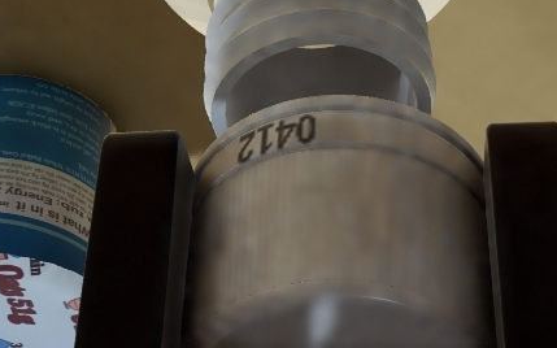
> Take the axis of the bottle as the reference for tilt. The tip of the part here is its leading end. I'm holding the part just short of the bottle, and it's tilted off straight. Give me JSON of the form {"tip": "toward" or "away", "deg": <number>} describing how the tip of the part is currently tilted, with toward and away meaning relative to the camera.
{"tip": "away", "deg": 5}
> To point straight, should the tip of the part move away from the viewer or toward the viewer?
toward
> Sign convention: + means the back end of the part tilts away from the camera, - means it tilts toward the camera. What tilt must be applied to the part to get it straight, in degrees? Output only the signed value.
+5
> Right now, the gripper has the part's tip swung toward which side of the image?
Right
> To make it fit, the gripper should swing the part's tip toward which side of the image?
Left
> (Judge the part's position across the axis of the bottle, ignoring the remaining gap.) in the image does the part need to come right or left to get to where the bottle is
left
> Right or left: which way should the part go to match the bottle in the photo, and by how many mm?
Left, 1.5 mm
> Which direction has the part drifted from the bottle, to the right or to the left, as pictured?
It has drifted to the right.
